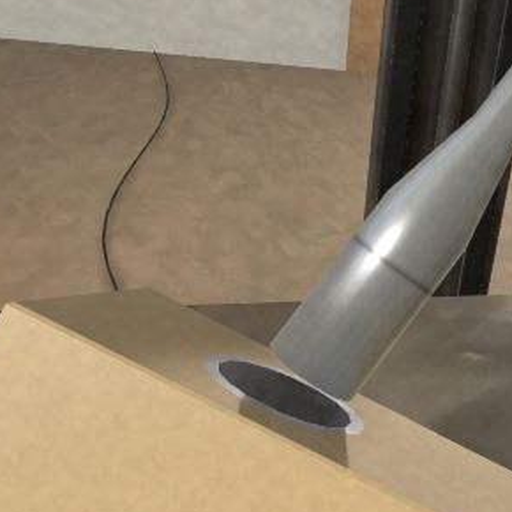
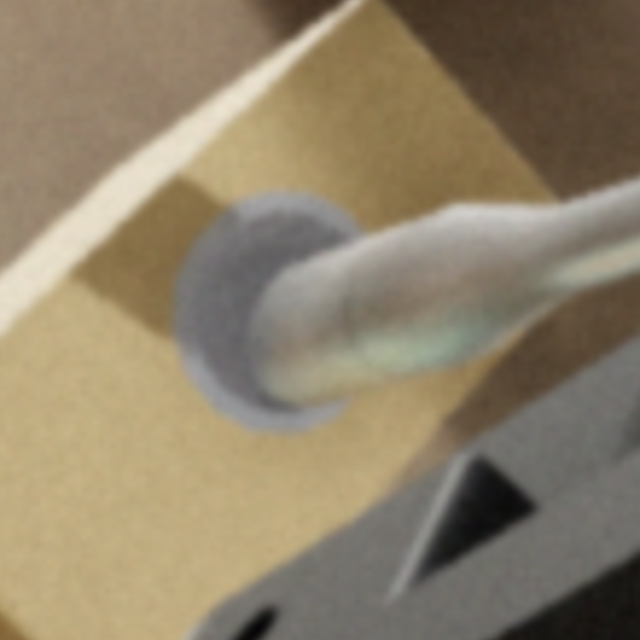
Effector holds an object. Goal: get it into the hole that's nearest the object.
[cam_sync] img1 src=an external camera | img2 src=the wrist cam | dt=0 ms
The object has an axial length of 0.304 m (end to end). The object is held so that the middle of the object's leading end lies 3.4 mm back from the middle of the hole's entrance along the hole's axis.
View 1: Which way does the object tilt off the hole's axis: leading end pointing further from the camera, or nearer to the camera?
nearer
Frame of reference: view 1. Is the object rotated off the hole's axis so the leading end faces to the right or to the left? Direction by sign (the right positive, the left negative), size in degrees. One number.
-8
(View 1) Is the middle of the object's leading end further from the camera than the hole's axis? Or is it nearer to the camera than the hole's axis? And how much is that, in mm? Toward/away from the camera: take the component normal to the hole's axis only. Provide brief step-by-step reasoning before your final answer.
View 1: leading end at [310, 374], hole at [286, 393]
View 2: leading end at [314, 332], hole at [284, 309]
Let g be the gap along the axis, d the offset away from view 1's camera, and s the offset to the right in view 1
s ≈ 1.8 mm
In view 1 it looks 4.1 mm out along the axis: 0.96 g + 0.29 d = 4.1
In view 2 it looks 3.4 mm across the axis (down is positive): 0.93 d + 0.36 s = 3.4
Solving: g = 3.4 mm, d = 3.0 mm
Answer: 3.0 mm further
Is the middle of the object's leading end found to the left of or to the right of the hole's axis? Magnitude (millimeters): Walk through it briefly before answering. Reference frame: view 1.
Leading end at [310, 374], hole at [286, 393]
Gap along the axis ≈ 3.4 mm
Pushed straight in, it lands at [300, 393]
Its miss has a component of 12.3 px to the right
Scale that way ≈ 6.71 px/mm
Offset = 12.3 / 6.71 = 1.8 mm
Answer: 1.8 mm right
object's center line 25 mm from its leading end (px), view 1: [404, 243]
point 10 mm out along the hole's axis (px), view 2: [335, 277]
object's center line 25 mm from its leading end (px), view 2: [440, 287]
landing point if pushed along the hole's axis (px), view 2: [297, 343]
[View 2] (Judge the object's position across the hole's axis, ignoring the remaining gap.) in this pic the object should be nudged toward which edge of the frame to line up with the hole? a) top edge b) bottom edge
a
